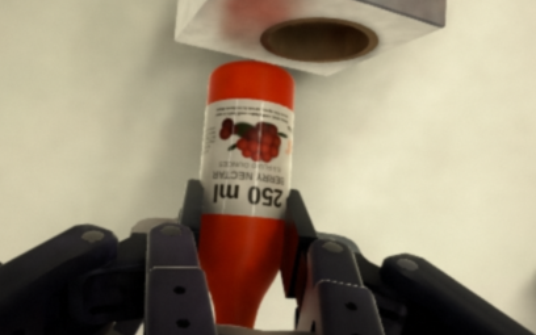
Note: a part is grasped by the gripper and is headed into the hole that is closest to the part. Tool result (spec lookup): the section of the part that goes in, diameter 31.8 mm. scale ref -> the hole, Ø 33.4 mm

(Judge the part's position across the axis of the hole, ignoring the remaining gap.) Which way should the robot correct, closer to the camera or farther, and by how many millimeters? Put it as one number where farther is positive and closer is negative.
-12.9 mm
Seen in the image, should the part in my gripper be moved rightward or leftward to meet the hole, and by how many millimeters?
Rightward, 22.2 mm
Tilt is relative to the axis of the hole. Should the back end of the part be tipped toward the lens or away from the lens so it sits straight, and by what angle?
Away from the lens, 5.1°
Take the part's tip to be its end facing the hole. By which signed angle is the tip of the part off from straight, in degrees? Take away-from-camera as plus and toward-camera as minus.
+5.1°
